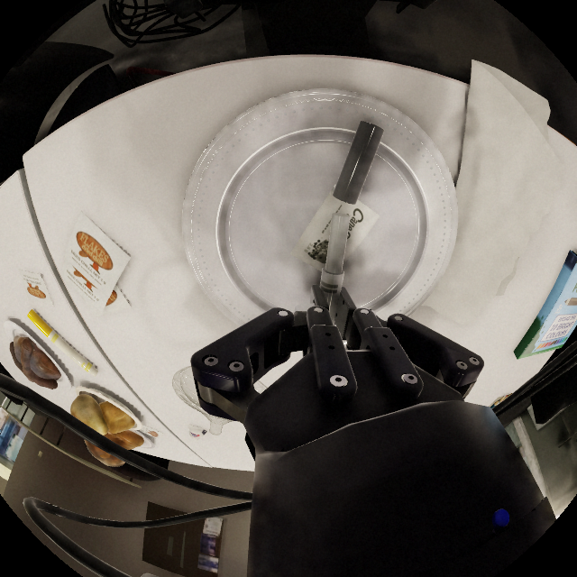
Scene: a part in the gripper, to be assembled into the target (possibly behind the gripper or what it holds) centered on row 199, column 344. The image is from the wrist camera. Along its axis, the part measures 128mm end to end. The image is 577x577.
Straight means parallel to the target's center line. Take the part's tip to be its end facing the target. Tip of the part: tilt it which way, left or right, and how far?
14.2° to the right

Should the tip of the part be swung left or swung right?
It should be swung right.

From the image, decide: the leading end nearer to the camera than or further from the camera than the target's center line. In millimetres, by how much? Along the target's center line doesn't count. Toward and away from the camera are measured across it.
Can't tell exactly from this view: probably between 1.0 mm nearer and 11.0 mm further. A closer look or another angle would help.

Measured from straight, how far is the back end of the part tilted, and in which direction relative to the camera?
5.1°, toward the camera

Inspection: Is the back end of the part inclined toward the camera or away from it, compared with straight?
The back end is inclined 5.1° toward the camera.

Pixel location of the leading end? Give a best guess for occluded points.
(341, 214)

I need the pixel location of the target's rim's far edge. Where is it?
(345, 196)

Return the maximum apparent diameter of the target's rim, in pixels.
24 px

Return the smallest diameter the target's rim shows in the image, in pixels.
5 px

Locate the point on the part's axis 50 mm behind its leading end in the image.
(330, 289)

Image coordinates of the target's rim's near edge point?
(343, 201)

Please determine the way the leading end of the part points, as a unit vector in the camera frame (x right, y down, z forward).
[0.06, -0.88, -0.48]

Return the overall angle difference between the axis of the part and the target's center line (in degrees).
15.0°
